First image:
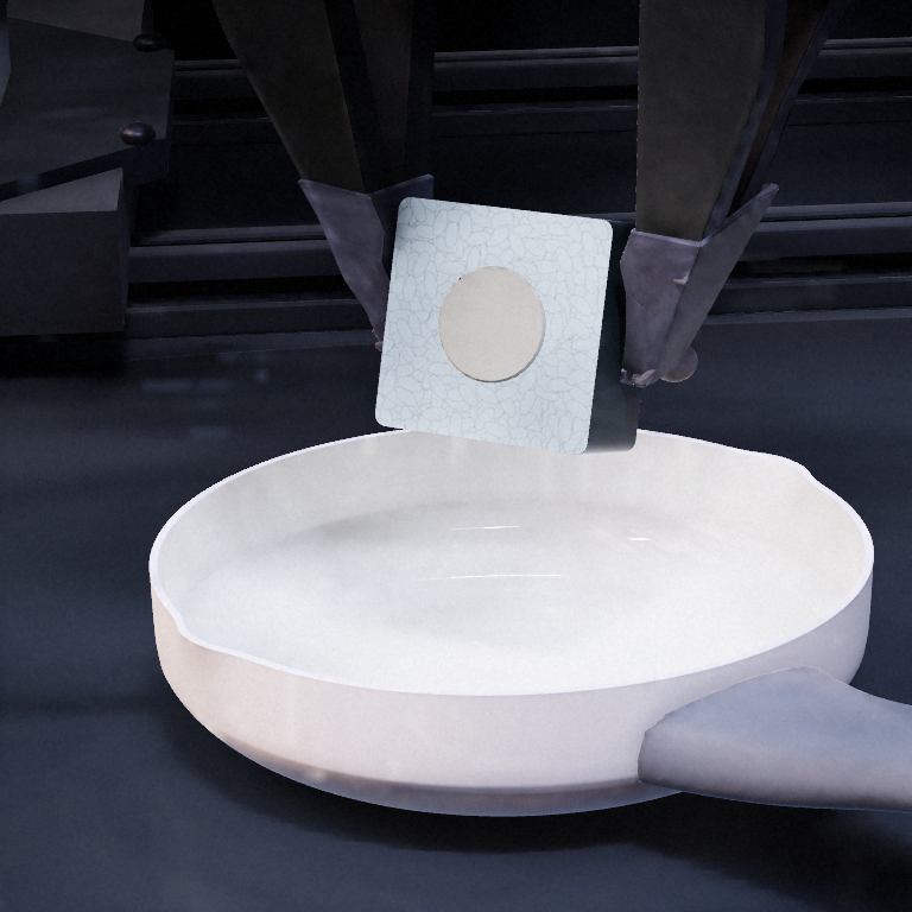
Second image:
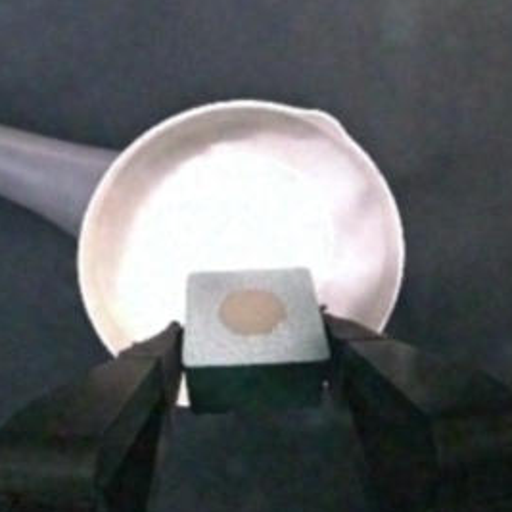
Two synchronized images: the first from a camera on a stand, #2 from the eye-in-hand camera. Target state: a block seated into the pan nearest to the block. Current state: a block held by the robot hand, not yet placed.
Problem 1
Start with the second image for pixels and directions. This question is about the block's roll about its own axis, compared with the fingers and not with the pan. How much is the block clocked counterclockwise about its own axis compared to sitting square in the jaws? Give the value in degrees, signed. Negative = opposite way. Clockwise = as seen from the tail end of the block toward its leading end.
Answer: -1
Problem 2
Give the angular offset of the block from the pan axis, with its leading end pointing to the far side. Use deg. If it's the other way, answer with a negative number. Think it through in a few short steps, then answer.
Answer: Leading end at [248, 295]
30 mm back along its center line: [255, 370]
If it were straight, that would be at [255, 343]
The difference has a component of 29.3 px to the far side
At about 3.24 px/mm, that's 29.3 / 3.24 = 9.0 mm
Its tail end leans asin(9.0 / 30) = 17° that way, so its leading end points to the near side
Answer: -17
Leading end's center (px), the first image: [504, 439]
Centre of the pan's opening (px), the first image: [505, 544]
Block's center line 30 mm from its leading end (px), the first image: [526, 252]
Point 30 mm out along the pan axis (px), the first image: [503, 370]
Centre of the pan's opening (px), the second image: [246, 274]
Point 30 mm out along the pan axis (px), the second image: [251, 312]
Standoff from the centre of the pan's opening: 18.4 mm
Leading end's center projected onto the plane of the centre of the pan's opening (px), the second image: [245, 274]
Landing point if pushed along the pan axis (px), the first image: [505, 545]
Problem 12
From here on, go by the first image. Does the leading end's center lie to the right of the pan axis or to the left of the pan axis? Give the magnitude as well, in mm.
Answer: 0.0 mm
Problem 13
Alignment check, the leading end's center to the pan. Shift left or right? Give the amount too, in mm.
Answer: 0.0 mm
